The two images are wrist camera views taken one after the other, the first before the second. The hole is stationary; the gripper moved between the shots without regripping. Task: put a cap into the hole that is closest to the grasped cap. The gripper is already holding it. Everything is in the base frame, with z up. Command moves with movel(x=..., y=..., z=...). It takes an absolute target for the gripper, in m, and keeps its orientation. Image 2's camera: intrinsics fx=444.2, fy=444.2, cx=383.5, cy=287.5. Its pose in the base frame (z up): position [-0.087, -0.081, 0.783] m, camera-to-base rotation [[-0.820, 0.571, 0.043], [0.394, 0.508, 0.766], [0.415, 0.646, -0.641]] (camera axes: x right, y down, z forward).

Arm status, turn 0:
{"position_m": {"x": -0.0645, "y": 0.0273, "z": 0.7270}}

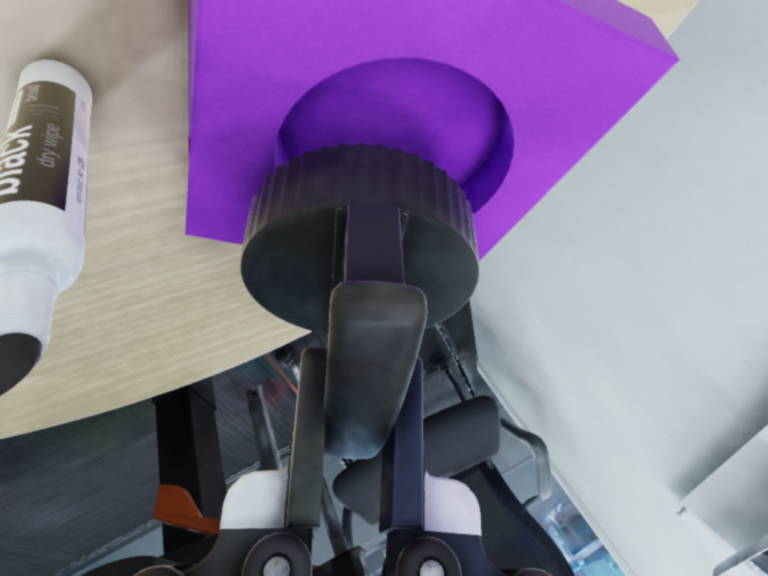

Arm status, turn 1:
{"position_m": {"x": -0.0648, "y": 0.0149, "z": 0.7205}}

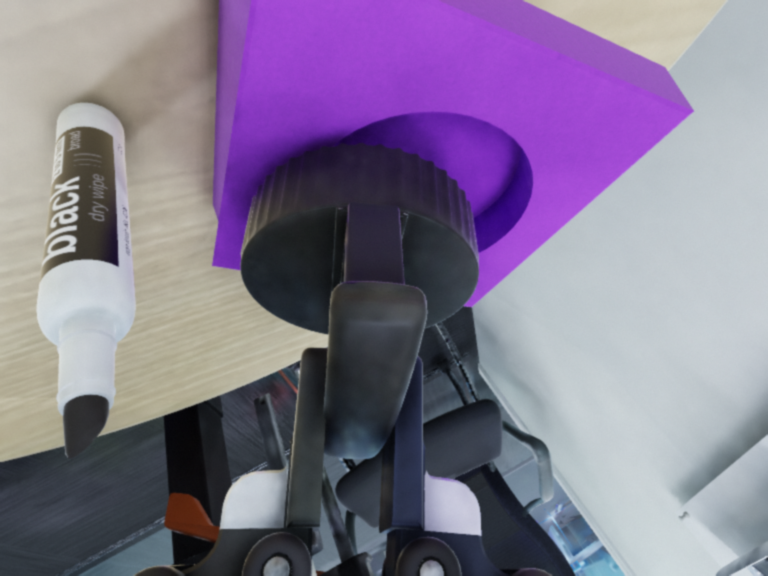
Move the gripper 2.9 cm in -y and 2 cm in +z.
movel(x=-0.0648, y=-0.0141, z=0.7405)
